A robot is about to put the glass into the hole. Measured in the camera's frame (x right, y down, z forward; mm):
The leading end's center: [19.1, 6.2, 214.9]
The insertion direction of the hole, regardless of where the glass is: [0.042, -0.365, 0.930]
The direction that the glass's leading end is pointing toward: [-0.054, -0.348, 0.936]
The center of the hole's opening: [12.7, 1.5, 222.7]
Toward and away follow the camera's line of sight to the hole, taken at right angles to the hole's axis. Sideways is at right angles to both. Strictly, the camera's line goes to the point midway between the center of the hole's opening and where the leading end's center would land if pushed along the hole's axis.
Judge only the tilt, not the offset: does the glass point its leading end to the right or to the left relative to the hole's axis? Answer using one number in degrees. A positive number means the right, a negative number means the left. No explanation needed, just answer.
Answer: -6
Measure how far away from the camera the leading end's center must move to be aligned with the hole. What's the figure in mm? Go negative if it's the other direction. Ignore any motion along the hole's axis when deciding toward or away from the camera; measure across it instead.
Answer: -2.2
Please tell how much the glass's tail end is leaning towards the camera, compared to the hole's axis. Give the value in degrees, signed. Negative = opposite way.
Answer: 1
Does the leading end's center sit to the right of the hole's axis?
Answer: yes
